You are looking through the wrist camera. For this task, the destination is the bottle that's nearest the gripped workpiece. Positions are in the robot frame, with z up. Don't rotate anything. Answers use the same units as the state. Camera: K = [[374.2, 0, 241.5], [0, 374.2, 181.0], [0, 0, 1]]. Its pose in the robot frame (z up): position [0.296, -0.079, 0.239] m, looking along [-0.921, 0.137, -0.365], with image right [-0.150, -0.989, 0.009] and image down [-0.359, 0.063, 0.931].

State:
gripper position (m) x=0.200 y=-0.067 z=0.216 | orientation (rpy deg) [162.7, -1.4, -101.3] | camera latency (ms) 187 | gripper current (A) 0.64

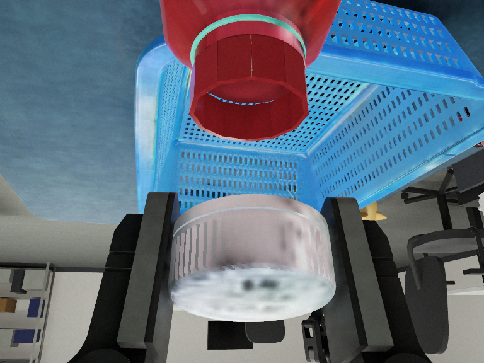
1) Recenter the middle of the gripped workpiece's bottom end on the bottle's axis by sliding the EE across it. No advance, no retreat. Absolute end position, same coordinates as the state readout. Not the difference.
x=0.203 y=-0.068 z=0.216
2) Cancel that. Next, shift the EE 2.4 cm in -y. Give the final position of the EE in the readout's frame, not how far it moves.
x=0.200 y=-0.091 z=0.216
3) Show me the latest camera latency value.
187 ms
